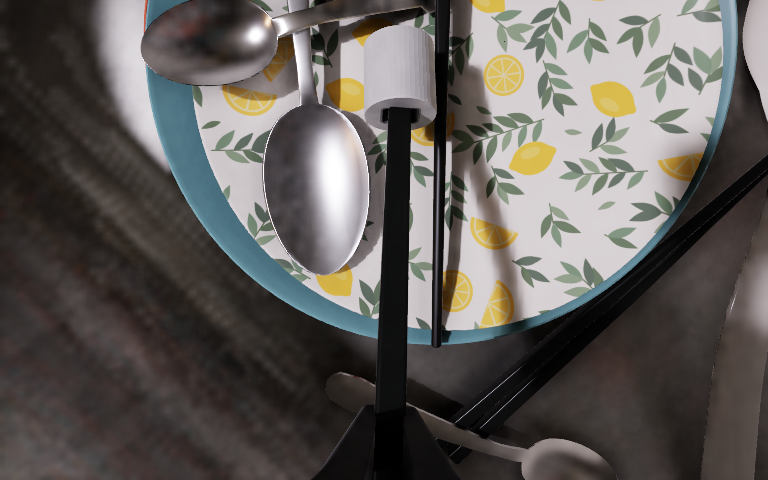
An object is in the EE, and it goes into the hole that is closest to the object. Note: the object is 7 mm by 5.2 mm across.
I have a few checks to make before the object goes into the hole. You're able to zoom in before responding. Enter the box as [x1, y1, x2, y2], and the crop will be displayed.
[330, 70, 470, 210]
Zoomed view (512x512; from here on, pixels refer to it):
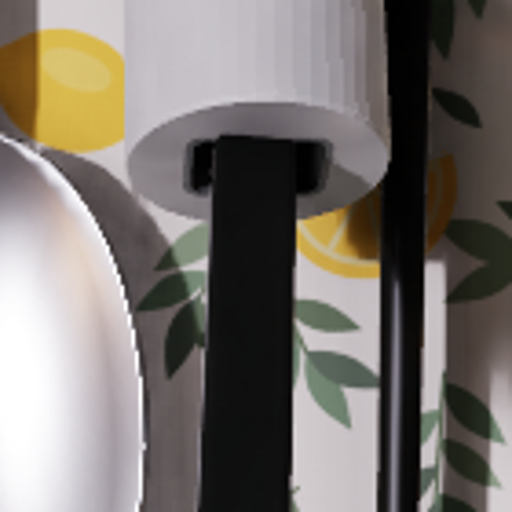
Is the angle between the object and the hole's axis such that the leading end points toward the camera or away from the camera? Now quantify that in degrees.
away, 13.9°
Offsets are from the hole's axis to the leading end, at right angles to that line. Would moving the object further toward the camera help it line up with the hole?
No
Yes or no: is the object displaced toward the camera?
Yes
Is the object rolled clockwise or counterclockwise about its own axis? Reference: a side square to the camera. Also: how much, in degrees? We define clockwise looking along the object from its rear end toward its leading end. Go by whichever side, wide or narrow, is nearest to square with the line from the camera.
clockwise, 4.6°
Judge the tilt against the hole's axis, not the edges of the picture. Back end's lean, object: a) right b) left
b
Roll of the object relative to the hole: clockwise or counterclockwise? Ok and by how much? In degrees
clockwise, 2.0°
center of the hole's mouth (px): (257, 168)
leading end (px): (254, 152)
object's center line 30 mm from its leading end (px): (244, 456)
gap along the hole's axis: 1 mm
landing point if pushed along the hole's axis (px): (254, 144)
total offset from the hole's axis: 4 mm
